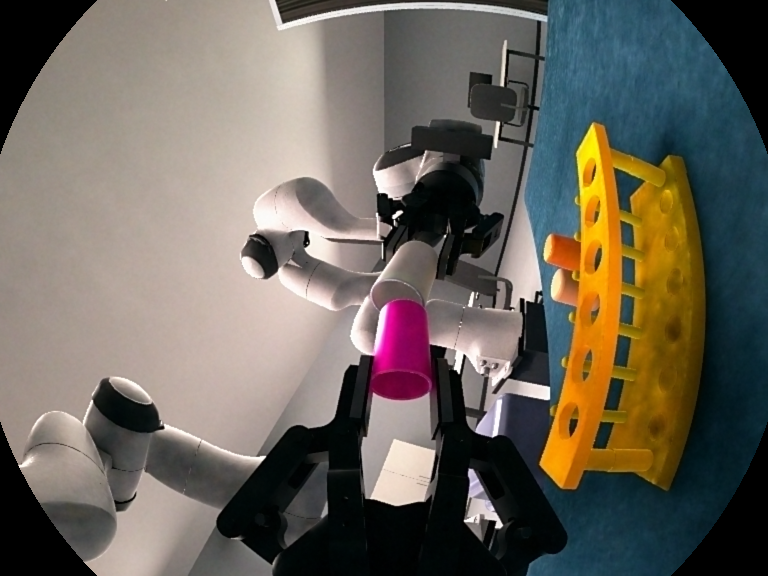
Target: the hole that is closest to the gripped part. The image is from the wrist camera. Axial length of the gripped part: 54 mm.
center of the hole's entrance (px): [396, 301]
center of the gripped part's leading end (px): [403, 313]
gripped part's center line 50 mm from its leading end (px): [401, 382]
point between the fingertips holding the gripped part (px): [402, 376]
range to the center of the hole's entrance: 17.7 cm
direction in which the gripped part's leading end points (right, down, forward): [0.07, -0.65, 0.75]
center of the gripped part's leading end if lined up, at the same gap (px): [395, 305]
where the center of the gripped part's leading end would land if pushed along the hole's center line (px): [405, 309]
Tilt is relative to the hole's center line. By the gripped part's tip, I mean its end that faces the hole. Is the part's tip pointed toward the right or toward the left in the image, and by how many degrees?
Toward the left, 15°
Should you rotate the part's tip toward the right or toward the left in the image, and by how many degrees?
Toward the right, 15°
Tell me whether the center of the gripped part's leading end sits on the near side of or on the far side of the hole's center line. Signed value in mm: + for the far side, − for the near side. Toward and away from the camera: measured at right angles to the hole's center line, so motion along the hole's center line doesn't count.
3.1
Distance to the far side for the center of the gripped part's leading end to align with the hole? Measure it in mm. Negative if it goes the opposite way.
-3.1
